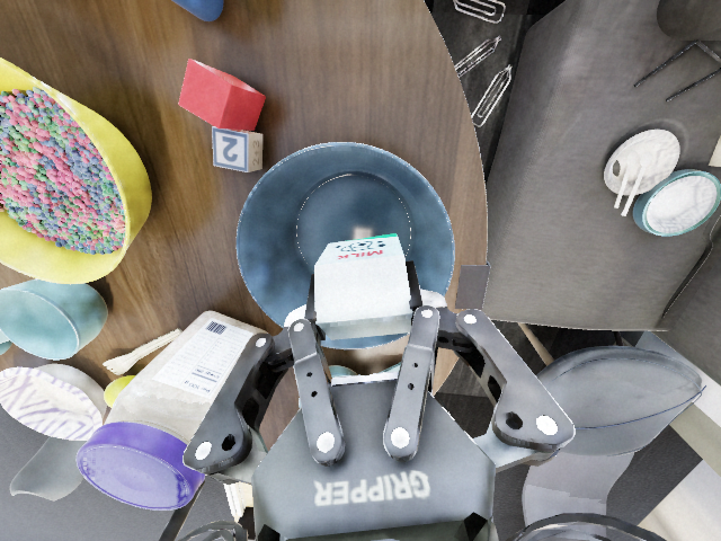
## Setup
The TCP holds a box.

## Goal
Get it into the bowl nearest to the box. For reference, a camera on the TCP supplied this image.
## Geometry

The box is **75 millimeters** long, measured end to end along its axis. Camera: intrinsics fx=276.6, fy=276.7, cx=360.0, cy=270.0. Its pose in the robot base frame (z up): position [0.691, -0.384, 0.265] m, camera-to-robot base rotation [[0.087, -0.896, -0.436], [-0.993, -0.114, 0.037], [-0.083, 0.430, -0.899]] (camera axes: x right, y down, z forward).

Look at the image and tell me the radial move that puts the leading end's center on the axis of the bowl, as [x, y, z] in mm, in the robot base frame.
[0.3, 19.7, 0.0]
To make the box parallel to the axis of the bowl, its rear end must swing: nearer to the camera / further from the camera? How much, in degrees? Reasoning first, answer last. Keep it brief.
Leading end at [367, 269]
50 mm back along its center line: [364, 297]
If it were straight, that would be at [362, 304]
The difference has a component of 6.7 px nearer to the camera
At about 1.4 px/mm, that's 6.7 / 1.4 = 4.8 mm
Its rear end leans asin(4.8 / 50) = 6° that way, so its leading end points further from the camera
Answer: further, 6 degrees
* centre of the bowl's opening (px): [342, 263]
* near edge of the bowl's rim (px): [368, 149]
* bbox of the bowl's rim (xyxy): [239, 146, 451, 347]
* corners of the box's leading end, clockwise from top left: [327, 243], [396, 232], [404, 294], [340, 302]
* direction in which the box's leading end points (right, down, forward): [0.06, -0.35, 0.94]
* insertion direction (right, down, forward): [0.08, -0.43, 0.90]
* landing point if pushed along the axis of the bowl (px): [367, 266]
